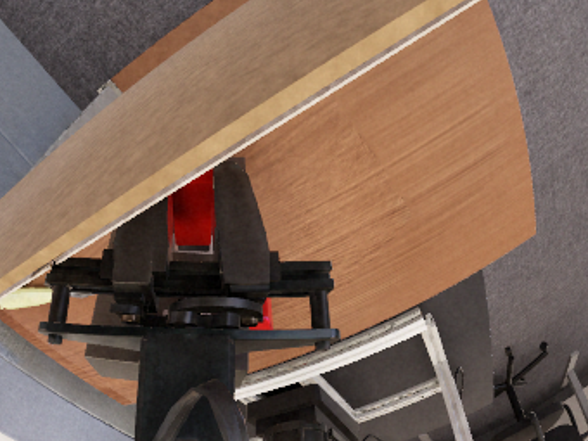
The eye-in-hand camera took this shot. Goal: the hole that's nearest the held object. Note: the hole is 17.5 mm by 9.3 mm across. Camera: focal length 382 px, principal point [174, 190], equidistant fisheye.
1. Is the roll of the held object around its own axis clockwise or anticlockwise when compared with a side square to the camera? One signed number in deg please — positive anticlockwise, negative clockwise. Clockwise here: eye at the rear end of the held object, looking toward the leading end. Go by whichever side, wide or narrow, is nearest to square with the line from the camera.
-2

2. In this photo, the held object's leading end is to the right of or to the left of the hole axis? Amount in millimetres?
0 mm

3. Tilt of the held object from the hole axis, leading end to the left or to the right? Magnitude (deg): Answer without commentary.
right, 1 degree

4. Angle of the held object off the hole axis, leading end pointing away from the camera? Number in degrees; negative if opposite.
+5

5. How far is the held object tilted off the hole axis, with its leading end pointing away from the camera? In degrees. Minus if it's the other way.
+5

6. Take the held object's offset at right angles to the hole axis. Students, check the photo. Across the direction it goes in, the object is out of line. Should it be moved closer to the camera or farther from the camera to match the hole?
Farther
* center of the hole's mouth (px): [193, 243]
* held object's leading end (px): [193, 238]
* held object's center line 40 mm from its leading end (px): [191, 187]
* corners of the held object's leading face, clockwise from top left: [176, 230], [210, 230], [210, 245], [175, 245]
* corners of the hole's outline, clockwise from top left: [176, 235], [210, 236], [209, 252], [174, 250]
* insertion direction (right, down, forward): [0.04, 0.66, 0.75]
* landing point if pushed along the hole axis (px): [193, 250]
